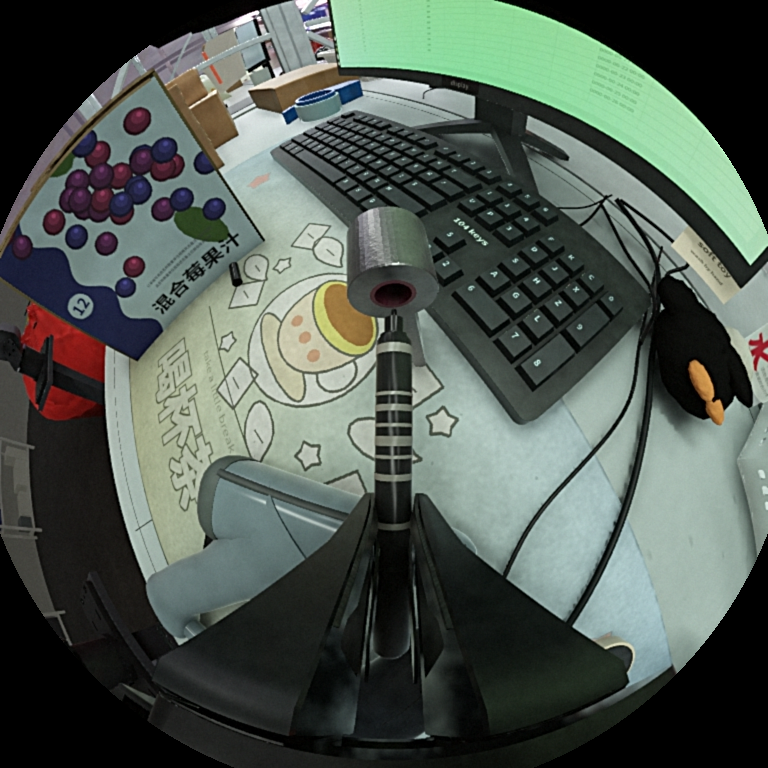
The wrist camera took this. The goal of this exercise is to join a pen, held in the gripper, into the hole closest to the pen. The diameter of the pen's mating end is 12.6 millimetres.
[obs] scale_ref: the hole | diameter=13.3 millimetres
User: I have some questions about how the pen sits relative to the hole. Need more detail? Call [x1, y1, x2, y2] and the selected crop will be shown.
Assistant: [320, 280, 490, 450]
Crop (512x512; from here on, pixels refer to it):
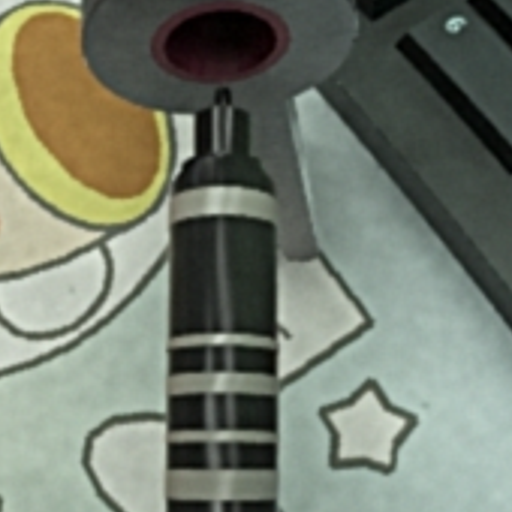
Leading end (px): (222, 86)
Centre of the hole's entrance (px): (220, 44)
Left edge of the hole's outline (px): (163, 51)
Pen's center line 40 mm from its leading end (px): (222, 423)
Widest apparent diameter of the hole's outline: 114 px
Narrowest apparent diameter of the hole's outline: 66 px
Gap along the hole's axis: 2.7 mm
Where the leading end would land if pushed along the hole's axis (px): (220, 68)
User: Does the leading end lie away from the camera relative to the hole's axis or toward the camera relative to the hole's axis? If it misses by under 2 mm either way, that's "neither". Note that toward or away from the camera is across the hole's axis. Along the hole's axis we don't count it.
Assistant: Away
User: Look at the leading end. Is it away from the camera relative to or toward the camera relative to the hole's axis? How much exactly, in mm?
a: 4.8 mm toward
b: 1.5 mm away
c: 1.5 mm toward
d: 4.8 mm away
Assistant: d
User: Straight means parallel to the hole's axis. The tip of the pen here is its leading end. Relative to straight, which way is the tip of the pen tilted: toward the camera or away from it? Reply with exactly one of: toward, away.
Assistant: toward
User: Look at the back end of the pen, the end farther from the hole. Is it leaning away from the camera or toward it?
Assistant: Away
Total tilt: 9°
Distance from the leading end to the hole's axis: 4.9 mm
